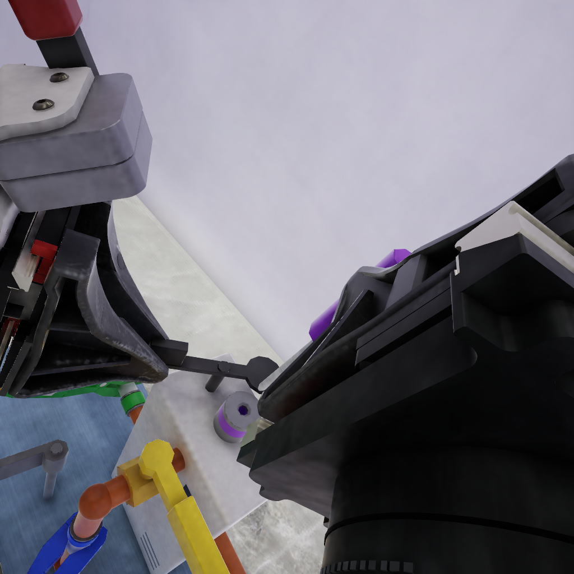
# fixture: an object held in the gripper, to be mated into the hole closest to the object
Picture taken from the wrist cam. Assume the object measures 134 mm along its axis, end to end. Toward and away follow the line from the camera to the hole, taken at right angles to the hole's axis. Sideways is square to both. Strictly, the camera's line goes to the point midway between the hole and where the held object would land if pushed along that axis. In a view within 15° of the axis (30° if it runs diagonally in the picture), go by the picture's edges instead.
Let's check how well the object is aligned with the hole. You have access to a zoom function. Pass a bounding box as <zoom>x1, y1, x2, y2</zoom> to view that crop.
<zoom>200, 340, 300, 440</zoom>
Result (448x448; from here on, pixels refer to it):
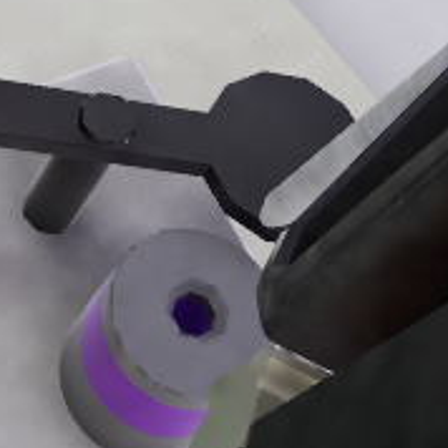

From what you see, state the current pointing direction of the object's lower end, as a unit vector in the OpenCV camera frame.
[-0.51, 0.55, 0.66]

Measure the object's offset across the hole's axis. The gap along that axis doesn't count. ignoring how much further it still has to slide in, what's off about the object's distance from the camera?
it's too close

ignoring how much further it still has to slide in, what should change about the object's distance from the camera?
make it farther

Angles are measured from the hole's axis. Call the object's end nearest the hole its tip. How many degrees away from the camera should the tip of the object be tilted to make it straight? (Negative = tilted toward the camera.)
-2°

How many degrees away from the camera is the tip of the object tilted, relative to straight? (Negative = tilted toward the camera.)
2°

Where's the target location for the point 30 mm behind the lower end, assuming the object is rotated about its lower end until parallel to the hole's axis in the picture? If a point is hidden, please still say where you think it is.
(358, 108)

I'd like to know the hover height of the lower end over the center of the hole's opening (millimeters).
31 mm

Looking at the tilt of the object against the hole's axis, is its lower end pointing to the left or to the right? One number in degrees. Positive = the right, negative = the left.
-6

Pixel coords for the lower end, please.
(267, 218)

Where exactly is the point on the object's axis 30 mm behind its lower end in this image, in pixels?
(374, 130)
